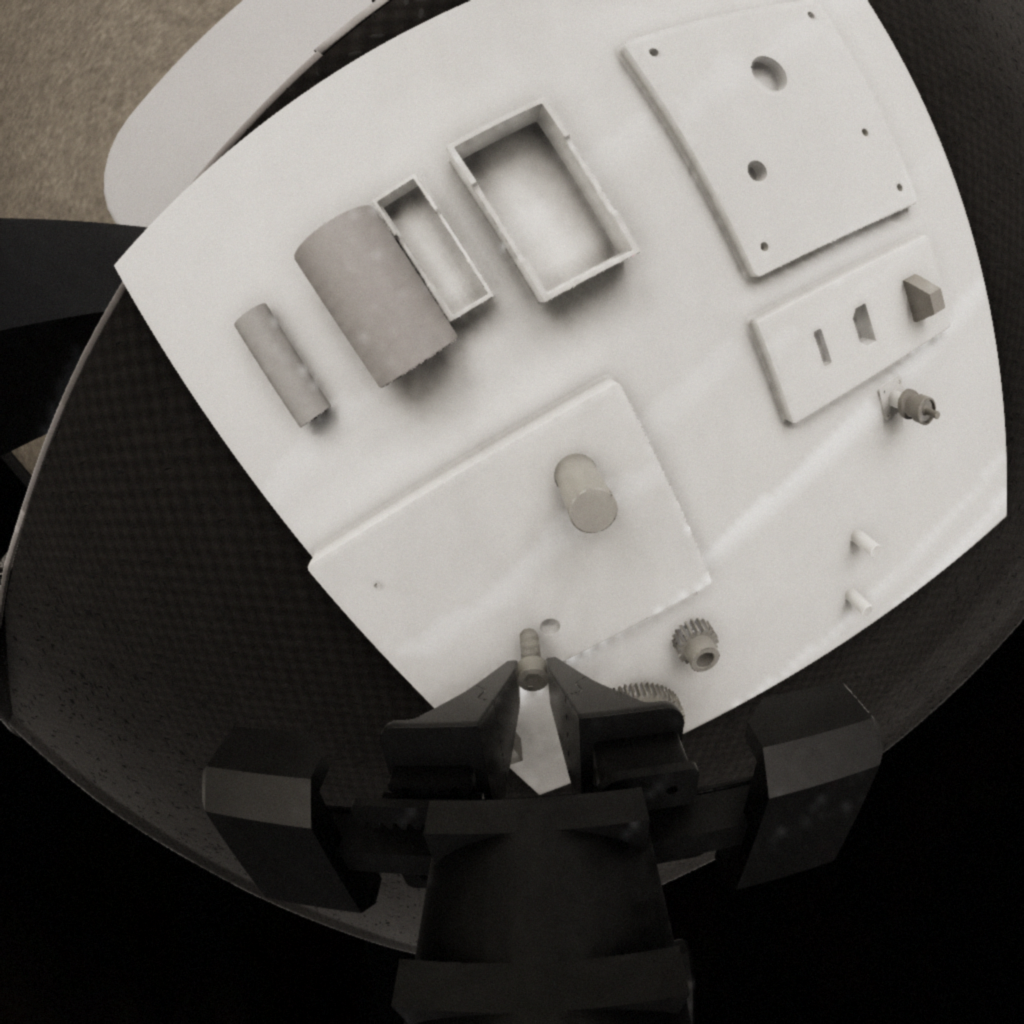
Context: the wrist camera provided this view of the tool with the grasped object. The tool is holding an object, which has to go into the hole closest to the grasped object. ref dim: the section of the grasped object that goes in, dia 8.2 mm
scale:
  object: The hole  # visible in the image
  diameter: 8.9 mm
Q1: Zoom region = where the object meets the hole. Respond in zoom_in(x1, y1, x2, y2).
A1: zoom_in(480, 600, 580, 700)
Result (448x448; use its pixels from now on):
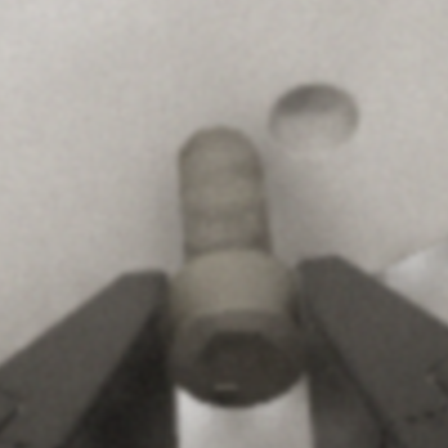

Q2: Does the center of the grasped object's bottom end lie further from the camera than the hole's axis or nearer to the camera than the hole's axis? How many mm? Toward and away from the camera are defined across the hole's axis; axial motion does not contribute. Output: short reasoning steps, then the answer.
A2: Leading end at [219, 158], hole at [314, 121]
Gap along the axis ≈ 7.2 mm
Pushed straight in, it lands at [213, 114]
Its miss has a component of 21.6 px nearer to the camera
Scale that way ≈ 7.83 px/mm
Offset = 21.6 / 7.83 = 2.8 mm
Answer: 2.8 mm nearer

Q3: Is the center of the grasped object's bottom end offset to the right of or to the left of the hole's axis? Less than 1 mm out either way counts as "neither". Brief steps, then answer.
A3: Leading end at [219, 158], hole at [314, 121]
Gap along the axis ≈ 7.2 mm
Pushed straight in, it lands at [213, 114]
Its miss has a component of 98.3 px to the left
Scale that way ≈ 9.96 px/mm
Offset = 98.3 / 9.96 = 9.9 mm
Answer: left

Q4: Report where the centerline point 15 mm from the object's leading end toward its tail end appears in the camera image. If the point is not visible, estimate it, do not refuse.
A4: [229, 260]

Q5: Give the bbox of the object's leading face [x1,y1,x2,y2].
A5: [177, 126, 260, 190]

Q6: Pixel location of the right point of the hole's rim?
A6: [358, 113]

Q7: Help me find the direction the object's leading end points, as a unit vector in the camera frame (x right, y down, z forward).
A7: [-0.04, -0.42, 0.91]

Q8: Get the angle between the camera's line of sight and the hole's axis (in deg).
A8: 38

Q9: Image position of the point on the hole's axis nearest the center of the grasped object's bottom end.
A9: [322, 164]

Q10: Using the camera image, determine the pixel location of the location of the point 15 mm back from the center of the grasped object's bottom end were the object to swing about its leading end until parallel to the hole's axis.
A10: [231, 257]

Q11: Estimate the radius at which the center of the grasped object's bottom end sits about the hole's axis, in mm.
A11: 10.2
